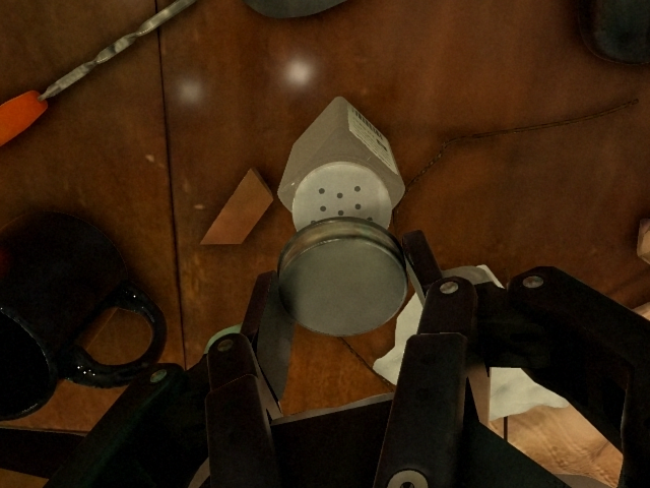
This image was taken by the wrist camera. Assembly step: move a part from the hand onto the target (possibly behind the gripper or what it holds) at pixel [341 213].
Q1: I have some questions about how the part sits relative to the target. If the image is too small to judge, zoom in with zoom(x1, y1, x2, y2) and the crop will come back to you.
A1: zoom(210, 160, 490, 440)
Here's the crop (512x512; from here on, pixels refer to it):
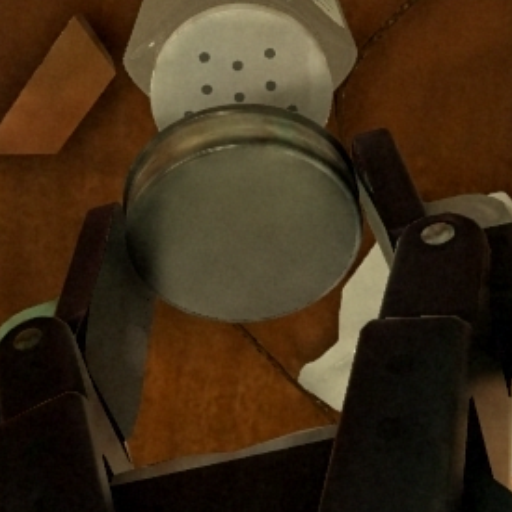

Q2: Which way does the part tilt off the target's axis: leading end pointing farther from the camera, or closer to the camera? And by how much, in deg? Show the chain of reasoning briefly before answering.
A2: If it were straight, the part would be seen about 29° from end-on
It's seen about 38° from end-on
Its back end leans 38 - 29 = 9° farther from the camera, so its leading end points closer to the camera
Final answer: 9° closer

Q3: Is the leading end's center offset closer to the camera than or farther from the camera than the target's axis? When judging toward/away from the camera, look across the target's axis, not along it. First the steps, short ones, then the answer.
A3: Leading end at (241, 201), target at (241, 99)
Gap along the axis ≈ 27.0 mm
Pushed straight on, it lands at (239, 141)
Its miss has a component of 41.9 px farther from the camera
Scale that way ≈ 4.25 px/mm
Offset = 41.9 / 4.25 = 9.9 mm
Final answer: Farther

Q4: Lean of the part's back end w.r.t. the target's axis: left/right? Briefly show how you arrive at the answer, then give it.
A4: Leading end at (241, 201)
10 mm back along its center line: (244, 236)
If it were straight, that would be at (241, 229)
The difference has a component of 2.1 px right
At about 5.58 px/mm, that's 2.1 / 5.58 = 0.4 mm
Its back end leans asin(0.4 / 10) = 2° that way, so its leading end points left
Final answer: Right
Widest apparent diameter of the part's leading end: 235 px
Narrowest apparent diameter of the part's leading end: 185 px
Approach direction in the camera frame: [0.02, -0.44, 0.90]
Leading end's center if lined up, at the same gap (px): (243, 155)
